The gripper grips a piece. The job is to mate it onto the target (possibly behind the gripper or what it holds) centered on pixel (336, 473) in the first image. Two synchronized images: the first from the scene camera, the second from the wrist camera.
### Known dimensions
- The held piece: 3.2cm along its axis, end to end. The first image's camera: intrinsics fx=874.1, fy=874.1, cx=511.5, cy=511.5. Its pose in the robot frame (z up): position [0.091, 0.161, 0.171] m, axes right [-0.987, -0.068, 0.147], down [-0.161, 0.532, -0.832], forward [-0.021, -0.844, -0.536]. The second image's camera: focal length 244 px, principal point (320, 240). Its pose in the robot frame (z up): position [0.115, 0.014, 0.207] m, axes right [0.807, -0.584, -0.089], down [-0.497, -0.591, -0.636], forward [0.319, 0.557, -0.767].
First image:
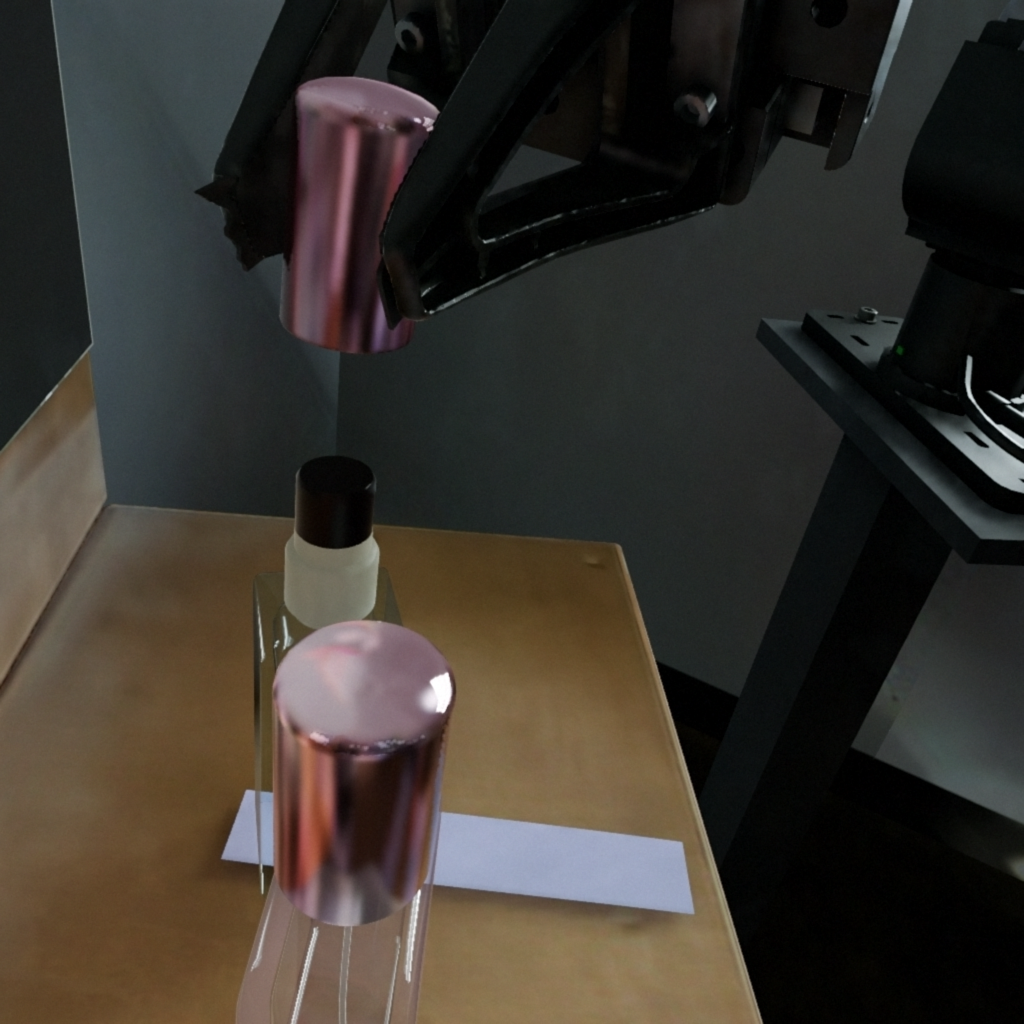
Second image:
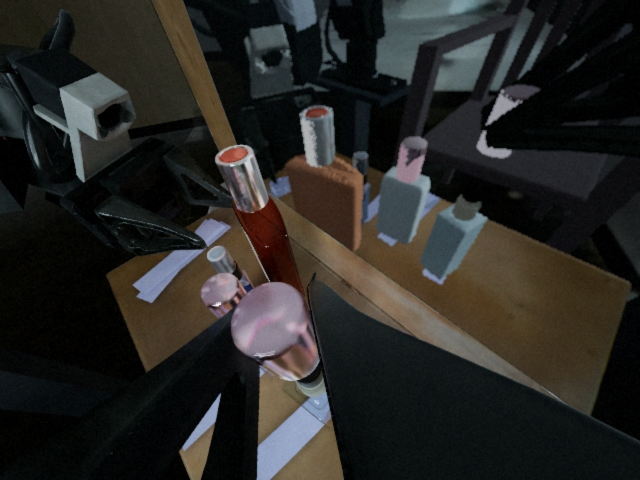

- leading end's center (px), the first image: (347, 325)
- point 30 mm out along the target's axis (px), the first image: (345, 292)
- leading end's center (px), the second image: (294, 348)
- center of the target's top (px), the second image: (306, 366)
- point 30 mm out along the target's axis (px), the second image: (294, 343)
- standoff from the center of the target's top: 25.2 mm
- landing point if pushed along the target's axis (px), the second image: (304, 366)
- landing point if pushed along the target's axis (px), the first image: (340, 476)
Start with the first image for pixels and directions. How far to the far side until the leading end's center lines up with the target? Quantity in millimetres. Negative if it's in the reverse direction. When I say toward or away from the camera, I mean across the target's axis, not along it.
+0.6
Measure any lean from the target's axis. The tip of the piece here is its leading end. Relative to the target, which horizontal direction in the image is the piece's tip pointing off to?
Left
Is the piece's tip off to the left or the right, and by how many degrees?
The left, 3°
